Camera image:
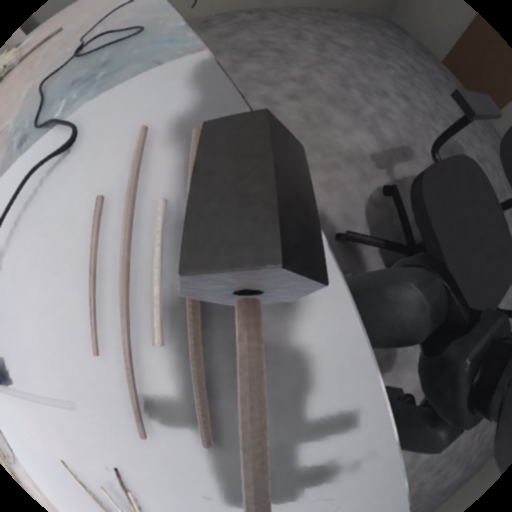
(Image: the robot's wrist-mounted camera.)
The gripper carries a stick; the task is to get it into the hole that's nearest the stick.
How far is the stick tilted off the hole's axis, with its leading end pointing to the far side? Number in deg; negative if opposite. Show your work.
If it were straight, the stick would be seen about 79° from end-on
It's seen about 72° from end-on
Its tail end leans 79 - 72 = 7° to the near side, so its leading end points to the far side
Answer: 7

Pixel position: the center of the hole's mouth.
(248, 292)

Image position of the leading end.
(247, 301)

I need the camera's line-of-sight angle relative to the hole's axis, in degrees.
77°

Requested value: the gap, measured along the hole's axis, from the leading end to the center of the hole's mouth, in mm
2.2 mm

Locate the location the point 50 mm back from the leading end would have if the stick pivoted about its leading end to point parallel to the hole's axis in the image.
(252, 470)

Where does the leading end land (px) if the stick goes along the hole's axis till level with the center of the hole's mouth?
(247, 293)
